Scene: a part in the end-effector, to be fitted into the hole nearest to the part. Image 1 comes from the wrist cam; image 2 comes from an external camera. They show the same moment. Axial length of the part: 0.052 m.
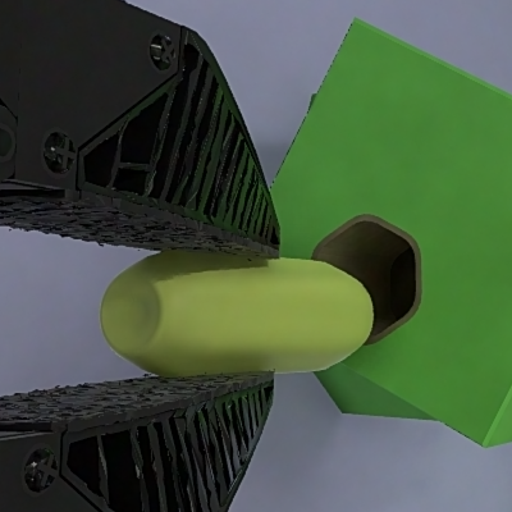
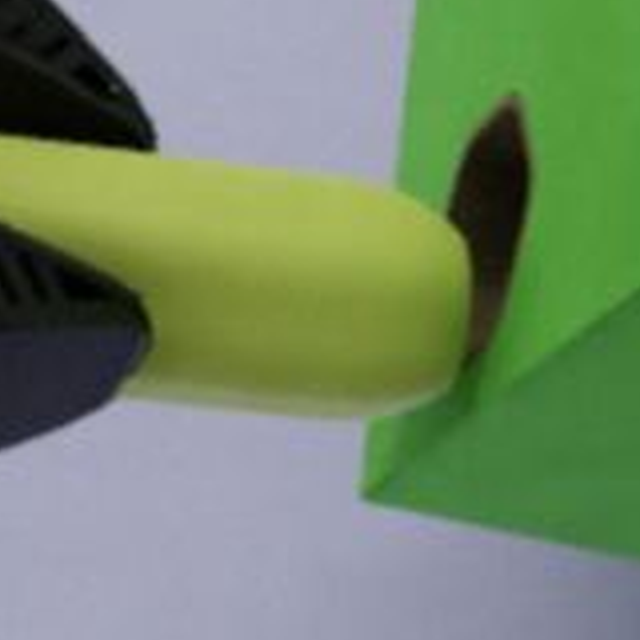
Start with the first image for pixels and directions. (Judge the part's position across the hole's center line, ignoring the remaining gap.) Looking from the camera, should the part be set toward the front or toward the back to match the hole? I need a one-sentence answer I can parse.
It should be set toward the front.
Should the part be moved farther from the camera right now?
No
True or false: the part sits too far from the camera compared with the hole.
True
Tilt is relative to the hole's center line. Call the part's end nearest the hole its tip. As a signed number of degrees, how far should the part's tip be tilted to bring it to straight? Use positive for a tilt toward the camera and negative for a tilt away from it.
-8°
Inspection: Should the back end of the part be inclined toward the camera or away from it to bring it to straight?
The back end should be inclined 8° toward the camera.
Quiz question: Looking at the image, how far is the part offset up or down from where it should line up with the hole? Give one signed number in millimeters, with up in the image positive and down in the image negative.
-7.5 mm
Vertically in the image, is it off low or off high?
Low
